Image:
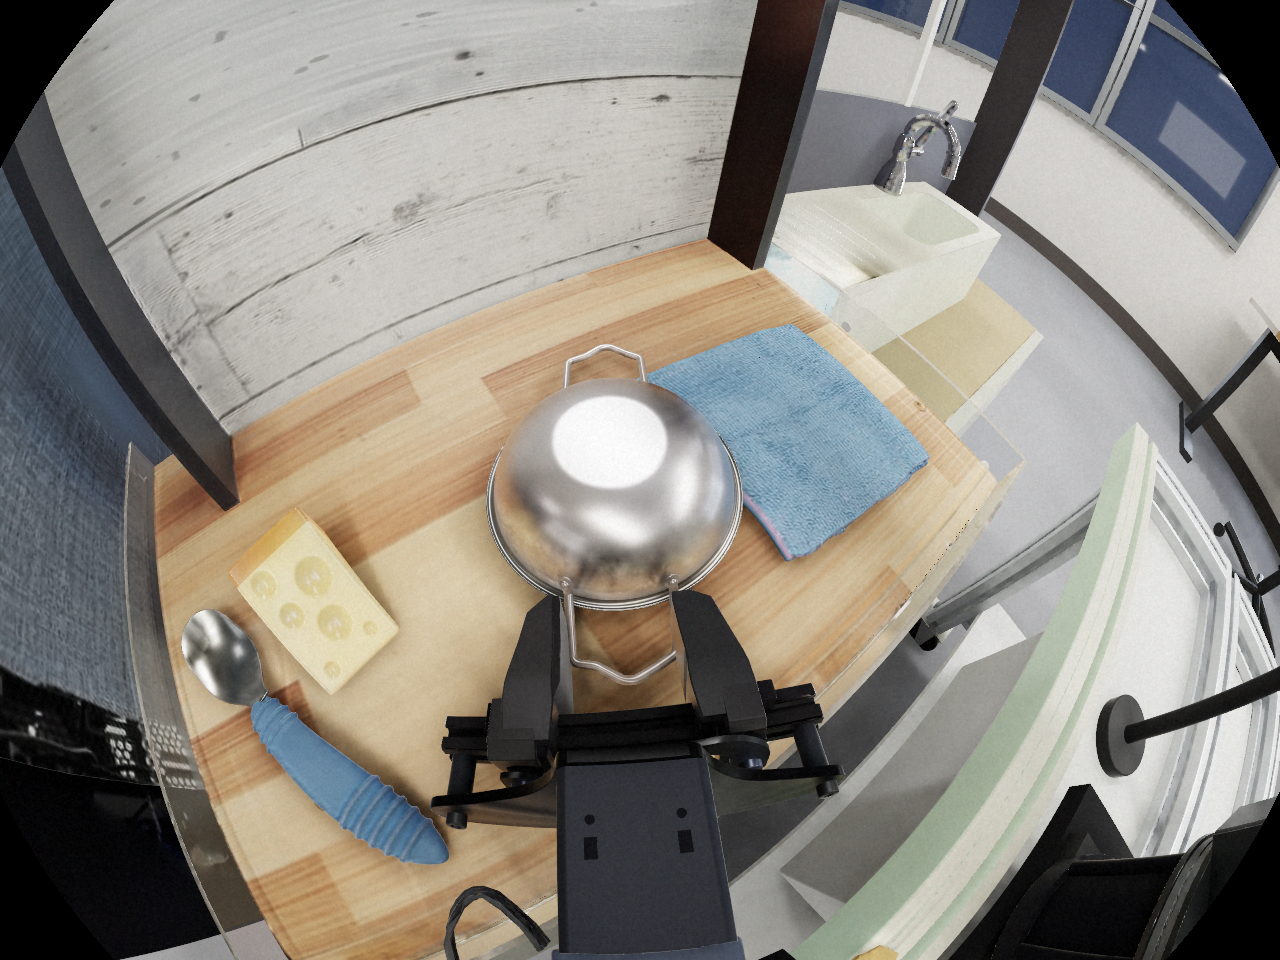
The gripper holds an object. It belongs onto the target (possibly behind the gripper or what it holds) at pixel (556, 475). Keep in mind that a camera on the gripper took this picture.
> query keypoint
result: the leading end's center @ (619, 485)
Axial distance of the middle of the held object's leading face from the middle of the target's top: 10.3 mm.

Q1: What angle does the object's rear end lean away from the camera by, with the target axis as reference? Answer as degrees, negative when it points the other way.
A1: 1
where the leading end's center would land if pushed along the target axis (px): (618, 499)
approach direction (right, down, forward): [-0.09, 0.53, 0.84]
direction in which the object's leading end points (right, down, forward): [0.00, 0.54, 0.84]

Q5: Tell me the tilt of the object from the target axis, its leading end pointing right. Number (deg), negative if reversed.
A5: 5

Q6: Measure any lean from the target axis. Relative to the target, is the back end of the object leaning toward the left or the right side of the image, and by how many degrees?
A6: Toward the left side, 5 degrees
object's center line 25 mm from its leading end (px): (617, 445)

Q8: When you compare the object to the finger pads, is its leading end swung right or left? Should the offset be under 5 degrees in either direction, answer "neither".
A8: neither
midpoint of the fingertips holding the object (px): (622, 615)

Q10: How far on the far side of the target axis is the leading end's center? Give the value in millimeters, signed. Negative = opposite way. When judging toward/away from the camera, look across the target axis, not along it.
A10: -10.9

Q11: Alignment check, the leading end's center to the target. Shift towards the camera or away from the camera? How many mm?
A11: away, 10.9 mm
